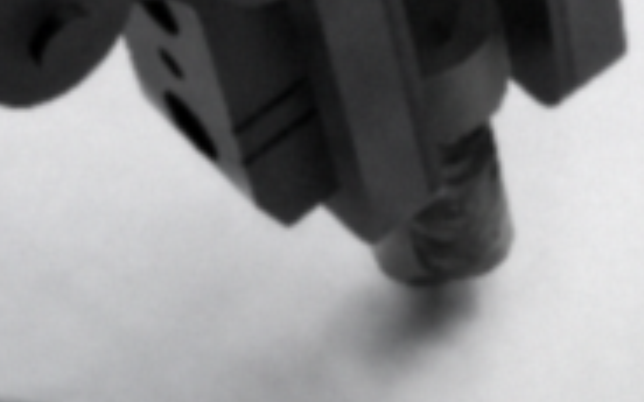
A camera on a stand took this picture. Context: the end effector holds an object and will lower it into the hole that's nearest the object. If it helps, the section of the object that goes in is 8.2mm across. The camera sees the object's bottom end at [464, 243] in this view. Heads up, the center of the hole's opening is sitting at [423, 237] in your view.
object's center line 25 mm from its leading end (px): [419, 43]
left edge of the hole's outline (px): [368, 241]
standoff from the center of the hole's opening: 4.2 mm
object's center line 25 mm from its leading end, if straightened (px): [453, 75]
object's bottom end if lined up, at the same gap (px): [421, 211]
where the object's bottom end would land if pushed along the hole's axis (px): [466, 269]
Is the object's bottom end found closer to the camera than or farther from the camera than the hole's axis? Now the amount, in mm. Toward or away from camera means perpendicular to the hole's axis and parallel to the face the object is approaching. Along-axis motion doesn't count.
closer, 3.3 mm
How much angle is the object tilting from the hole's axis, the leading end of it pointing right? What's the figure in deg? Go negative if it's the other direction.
6
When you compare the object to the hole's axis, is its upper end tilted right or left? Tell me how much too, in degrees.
left, 6°
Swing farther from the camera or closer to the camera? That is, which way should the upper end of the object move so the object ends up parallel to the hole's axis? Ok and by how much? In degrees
closer, 8°
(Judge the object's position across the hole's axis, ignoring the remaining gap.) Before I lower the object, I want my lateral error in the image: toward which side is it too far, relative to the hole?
The right.
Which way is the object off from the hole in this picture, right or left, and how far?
Right, 3.3 mm
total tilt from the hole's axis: 9°
